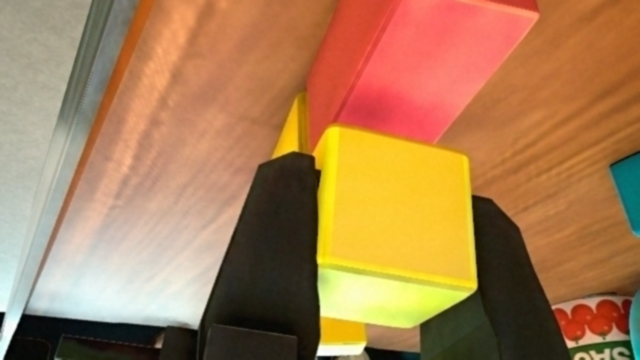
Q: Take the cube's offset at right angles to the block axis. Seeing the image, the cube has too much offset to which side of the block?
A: The left
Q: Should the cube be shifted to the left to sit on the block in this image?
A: No
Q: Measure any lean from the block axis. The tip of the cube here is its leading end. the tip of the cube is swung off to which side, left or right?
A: right
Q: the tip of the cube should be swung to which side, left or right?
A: left
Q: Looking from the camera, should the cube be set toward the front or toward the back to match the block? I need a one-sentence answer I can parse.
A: It should be set toward the front.
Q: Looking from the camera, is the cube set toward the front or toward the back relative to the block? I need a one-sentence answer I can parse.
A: It is set toward the back.
